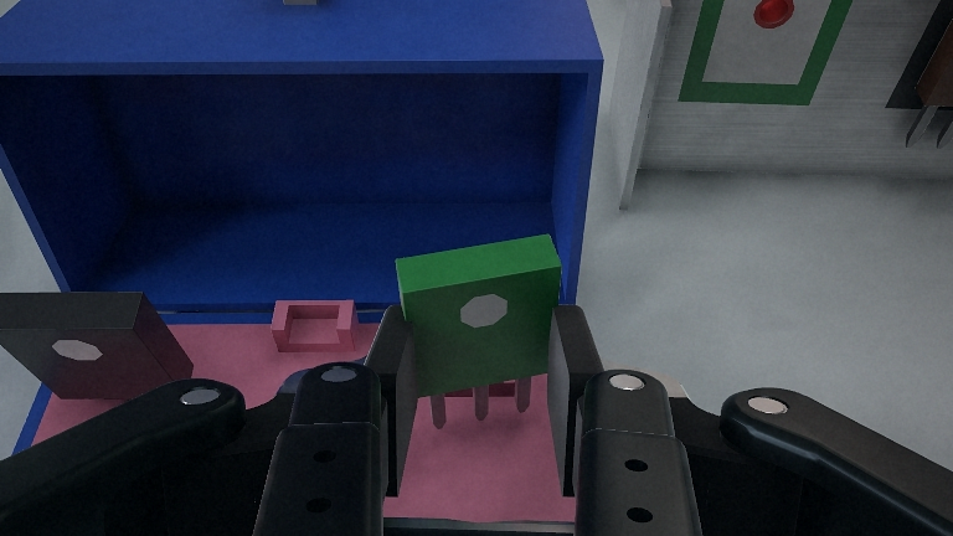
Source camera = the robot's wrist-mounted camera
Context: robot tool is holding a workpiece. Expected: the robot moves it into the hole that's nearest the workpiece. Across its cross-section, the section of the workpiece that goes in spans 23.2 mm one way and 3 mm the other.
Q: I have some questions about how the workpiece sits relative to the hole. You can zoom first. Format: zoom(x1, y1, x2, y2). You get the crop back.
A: zoom(300, 180, 650, 530)
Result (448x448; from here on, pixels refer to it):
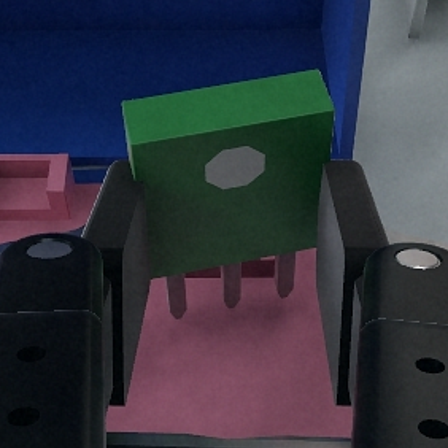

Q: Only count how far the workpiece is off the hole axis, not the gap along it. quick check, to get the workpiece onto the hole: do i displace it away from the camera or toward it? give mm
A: away from the camera, 9.5 mm

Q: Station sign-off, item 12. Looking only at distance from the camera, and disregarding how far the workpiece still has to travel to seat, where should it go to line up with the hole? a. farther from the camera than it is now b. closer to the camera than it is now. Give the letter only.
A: a

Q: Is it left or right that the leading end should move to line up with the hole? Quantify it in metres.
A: 0.0002 m left

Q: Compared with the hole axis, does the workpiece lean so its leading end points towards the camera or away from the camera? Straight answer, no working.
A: towards

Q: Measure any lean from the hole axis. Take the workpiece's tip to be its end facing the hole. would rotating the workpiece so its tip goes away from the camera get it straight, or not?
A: yes

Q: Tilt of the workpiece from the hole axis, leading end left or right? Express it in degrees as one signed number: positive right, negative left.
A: 0.8

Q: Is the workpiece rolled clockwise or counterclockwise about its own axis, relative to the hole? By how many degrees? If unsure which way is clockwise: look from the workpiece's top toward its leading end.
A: 12.0° counterclockwise

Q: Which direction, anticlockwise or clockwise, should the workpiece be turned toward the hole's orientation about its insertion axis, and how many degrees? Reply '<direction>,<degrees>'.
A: clockwise,12.0

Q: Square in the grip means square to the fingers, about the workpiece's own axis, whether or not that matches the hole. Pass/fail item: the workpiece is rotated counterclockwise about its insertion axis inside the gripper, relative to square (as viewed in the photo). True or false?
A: True

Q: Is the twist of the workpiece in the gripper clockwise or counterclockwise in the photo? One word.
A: counterclockwise
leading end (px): [231, 306]
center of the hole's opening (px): [230, 268]
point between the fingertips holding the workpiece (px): [234, 215]
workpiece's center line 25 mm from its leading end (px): [229, 225]
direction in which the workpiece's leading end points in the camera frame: [0.01, 0.69, 0.73]
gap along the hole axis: 0.0027 m
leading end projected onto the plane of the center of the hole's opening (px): [231, 312]
